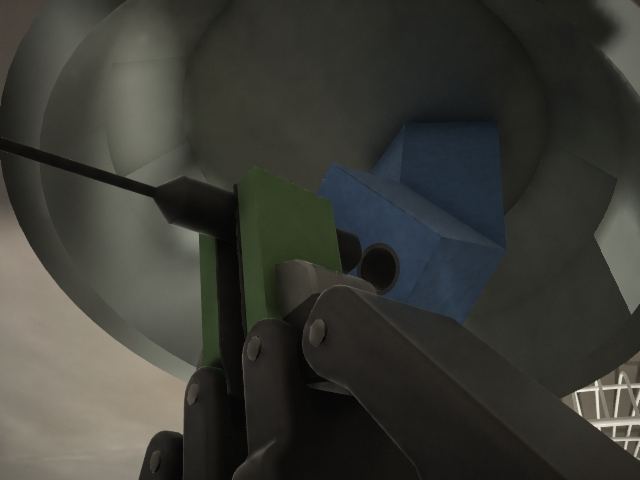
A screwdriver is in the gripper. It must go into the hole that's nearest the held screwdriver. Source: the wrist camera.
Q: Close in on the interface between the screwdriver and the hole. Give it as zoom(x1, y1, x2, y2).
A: zoom(320, 200, 440, 320)
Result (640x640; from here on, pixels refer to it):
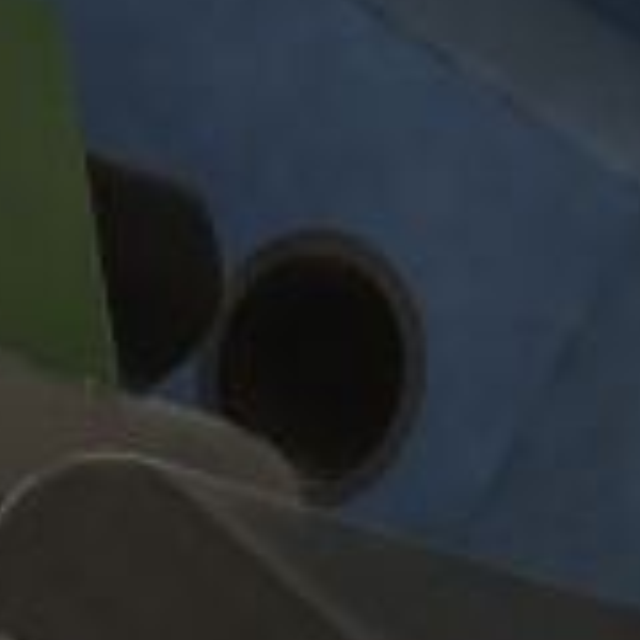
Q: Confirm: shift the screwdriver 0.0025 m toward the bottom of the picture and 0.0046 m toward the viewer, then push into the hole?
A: No. That move goes the wrong way. Swing the screwdriver's tail end 8 deg toward the bottom of the picture and 14 deg toward the viewer, pivoting on its leading end. Move the screwdriver 0.0025 m toward the bottom of the picture and 0.0046 m away from the viewer. Then slide it straight in.
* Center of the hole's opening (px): [308, 369]
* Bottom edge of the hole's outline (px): [292, 486]
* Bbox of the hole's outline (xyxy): [215, 254, 404, 486]
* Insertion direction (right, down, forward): [0.66, 0.11, 0.75]
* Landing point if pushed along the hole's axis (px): [386, 330]
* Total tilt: 16 deg
